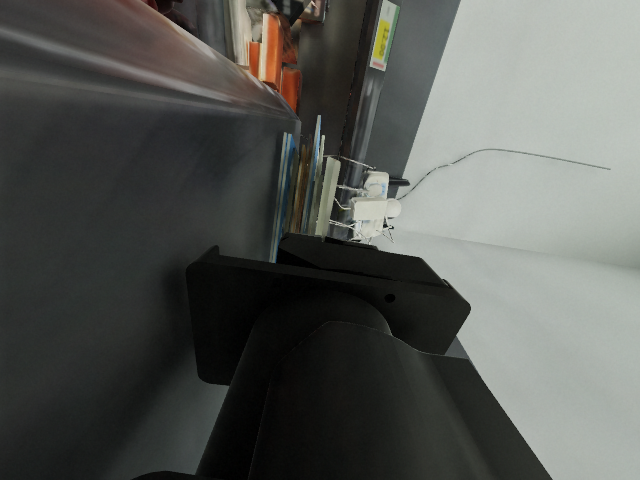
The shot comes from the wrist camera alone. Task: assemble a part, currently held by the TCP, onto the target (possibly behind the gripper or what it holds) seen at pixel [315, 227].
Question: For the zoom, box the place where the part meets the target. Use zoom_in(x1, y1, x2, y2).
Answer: zoom_in(190, 80, 500, 390)
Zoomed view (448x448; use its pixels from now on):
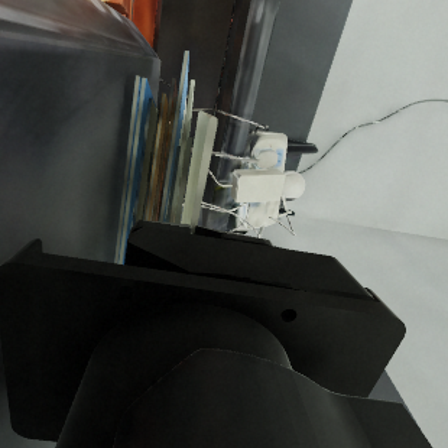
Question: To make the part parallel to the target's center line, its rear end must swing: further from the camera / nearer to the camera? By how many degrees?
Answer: Nearer, 1°
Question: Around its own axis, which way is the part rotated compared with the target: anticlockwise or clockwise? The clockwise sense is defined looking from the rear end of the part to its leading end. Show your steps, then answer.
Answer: Across its leading end, its midline runs from (177, 262) to (202, 112)
Matched to the target, that would run from (176, 271) to (200, 115)
So it's rolled about 17° anticlockwise
=> Anticlockwise
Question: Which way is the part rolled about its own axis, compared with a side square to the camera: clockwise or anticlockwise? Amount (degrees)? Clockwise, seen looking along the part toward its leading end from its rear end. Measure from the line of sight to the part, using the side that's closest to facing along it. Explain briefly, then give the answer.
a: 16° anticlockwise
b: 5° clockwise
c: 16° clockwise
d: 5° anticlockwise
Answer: Across its leading end, its midline runs from (177, 262) to (202, 112)
Square to the camera, that would run from (176, 270) to (200, 115)
So it's rolled about 16° anticlockwise
=> a
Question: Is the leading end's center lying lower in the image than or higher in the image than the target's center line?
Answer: Higher
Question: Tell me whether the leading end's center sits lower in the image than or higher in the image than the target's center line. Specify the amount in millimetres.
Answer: Higher, 16.9 mm
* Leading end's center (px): (188, 195)
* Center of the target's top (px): (181, 213)
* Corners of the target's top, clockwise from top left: (194, 137), (169, 296), (174, 254), (187, 165)
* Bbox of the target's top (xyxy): [169, 137, 194, 296]
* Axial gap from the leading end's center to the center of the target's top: 3.8 mm
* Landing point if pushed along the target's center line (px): (184, 194)
